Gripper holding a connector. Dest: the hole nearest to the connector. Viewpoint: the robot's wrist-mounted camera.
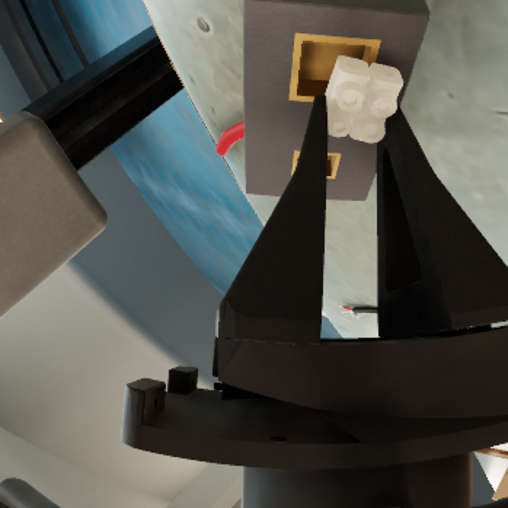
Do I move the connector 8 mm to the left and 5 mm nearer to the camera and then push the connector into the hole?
Not yet. Tilt the connector's back end 2° to the left and 12° further from the camera, pivoting on its leading end. Turn it 10° anticlockwise, as seen from its back end. Then make that move, and slide it straight in.

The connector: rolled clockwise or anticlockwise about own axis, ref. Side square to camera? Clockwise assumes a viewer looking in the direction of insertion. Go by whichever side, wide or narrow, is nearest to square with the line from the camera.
Clockwise
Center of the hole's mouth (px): (332, 72)
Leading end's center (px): (356, 91)
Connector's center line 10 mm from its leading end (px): (360, 109)
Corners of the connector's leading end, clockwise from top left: (337, 54), (397, 68), (373, 124), (317, 113)
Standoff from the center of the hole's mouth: 5 mm
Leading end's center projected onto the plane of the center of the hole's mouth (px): (355, 81)
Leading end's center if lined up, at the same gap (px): (332, 81)
